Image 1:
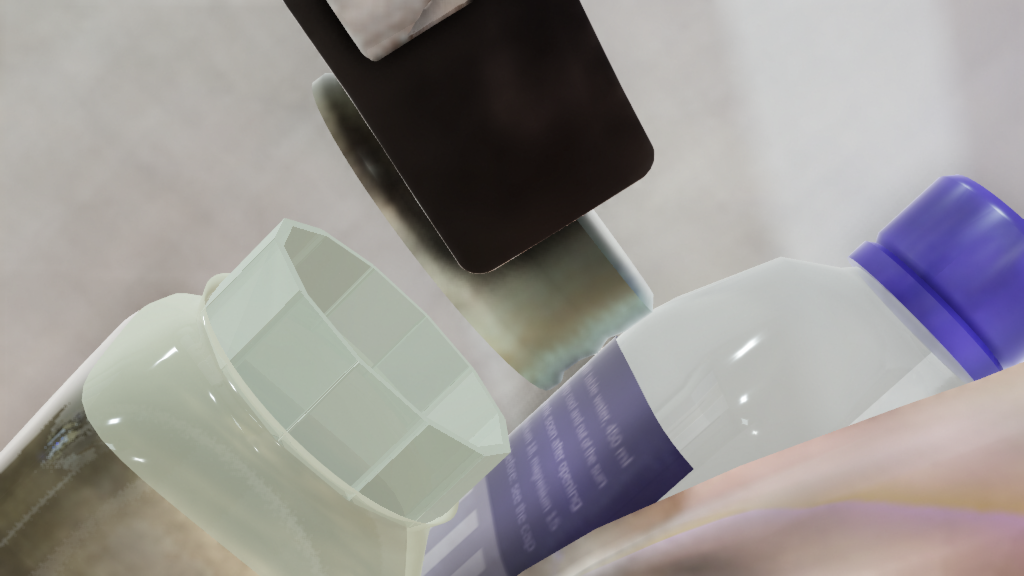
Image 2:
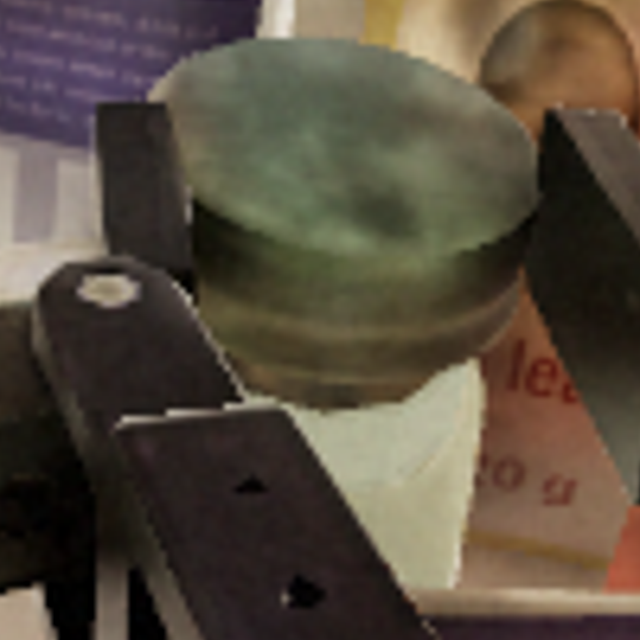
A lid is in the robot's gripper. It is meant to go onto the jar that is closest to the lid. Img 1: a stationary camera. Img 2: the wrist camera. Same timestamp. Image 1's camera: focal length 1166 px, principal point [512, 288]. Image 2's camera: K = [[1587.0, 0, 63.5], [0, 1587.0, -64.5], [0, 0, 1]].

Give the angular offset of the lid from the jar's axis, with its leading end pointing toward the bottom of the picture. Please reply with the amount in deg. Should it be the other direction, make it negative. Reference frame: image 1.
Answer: -8
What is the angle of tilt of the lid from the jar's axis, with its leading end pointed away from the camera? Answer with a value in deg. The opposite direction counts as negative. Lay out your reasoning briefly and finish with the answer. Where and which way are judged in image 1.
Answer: If it were straight, the lid would be seen about 80° from end-on
It's seen about 82° from end-on
Its rear end leans 82 - 80 = 2° further from the camera, so its leading end points nearer to the camera
So: -2
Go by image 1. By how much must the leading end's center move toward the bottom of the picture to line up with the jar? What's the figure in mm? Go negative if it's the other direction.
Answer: 5.2
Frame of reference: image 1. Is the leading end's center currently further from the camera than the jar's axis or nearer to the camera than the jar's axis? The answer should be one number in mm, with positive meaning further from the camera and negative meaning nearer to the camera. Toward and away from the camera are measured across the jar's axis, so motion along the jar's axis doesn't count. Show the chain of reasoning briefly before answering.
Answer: Image 1: leading end at [435, 236], jar at [397, 334]
Image 2: leading end at [318, 250], jar at [312, 294]
Let g be the gap along the axis, d the offset away from image 1's camera, and s the offset downward in image 1
s ≈ -5.2 mm
In image 1 it looks 11.3 mm out along the axis: 0.97 g + 0.25 d = 11.3
In image 2 it looks 0.0 mm across the axis (right is positive): -0.96 d + 0.28 s = 0.0
Solving: g = 12.0 mm, d = -1.5 mm
So: -1.5
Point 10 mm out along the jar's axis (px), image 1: [455, 277]
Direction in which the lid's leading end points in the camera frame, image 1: [-0.80, 0.59, 0.12]
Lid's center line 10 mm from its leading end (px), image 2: [331, 175]
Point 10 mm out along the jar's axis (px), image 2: [321, 232]
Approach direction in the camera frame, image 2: [-0.03, 0.85, 0.53]
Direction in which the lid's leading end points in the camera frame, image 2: [-0.07, 0.90, 0.42]
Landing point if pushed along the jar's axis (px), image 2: [307, 326]
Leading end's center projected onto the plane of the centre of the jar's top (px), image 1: [365, 306]
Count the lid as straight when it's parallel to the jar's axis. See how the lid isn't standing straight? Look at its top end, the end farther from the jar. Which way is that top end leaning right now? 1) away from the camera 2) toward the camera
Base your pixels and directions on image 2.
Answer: 1
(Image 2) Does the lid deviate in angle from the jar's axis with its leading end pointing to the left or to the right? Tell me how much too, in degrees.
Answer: 1° left
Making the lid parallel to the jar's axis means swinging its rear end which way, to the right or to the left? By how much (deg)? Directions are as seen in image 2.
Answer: 1° left
